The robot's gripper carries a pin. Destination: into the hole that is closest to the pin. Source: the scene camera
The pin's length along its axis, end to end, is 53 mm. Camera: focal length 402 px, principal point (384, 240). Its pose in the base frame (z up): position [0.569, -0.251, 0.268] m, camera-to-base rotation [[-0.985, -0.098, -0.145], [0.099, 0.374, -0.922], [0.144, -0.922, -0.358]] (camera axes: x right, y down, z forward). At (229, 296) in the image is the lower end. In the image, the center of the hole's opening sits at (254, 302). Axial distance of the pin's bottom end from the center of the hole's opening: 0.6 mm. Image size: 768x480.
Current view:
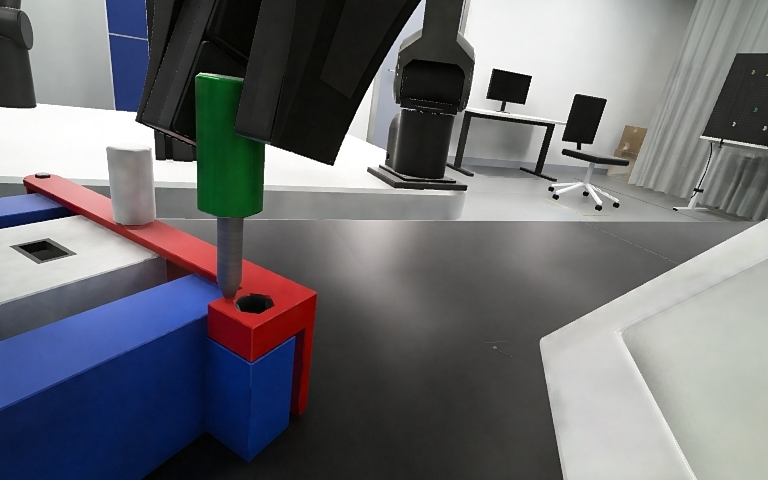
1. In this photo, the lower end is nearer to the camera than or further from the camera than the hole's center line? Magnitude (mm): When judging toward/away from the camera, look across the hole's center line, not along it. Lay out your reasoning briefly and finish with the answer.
Lower end at (229, 296), hole at (254, 302)
Gap along the axis ≈ 0.6 mm
Pushed straight in, it lands at (229, 298)
Its miss has a component of 5.1 px further from the camera
Scale that way ≈ 2.0 px/mm
Offset = 5.1 / 2.0 = 2.6 mm
=> Further, 2.6 mm

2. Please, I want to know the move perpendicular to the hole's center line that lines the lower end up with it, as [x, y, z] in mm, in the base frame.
[-6.5, 1.3, 0.0]

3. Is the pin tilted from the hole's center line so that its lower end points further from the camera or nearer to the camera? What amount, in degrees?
Further, 1 degree

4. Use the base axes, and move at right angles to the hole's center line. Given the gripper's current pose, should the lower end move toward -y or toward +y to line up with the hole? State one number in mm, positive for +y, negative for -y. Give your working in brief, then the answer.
Move to the right ≈ 6.1 mm, along [-0.98, -0.21, 0.00]
Move further from the camera ≈ -2.6 mm, along [0.21, -0.98, 0.00]
y: 6.1 × -0.21 + -2.6 × -0.98 = 1.3 mm
=> 1.3

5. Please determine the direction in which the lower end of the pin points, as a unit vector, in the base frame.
[0.01, -0.01, -1.00]

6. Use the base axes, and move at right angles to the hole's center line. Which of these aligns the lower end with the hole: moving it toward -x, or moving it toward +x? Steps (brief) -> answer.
Move to the right ≈ 6.1 mm, along [-0.98, -0.21, 0.00]
Move further from the camera ≈ -2.6 mm, along [0.21, -0.98, 0.00]
x: 6.1 × -0.98 + -2.6 × 0.21 = -6.5 mm
=> -x
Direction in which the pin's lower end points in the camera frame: [-0.15, 0.92, 0.37]
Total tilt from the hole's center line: 1 degree
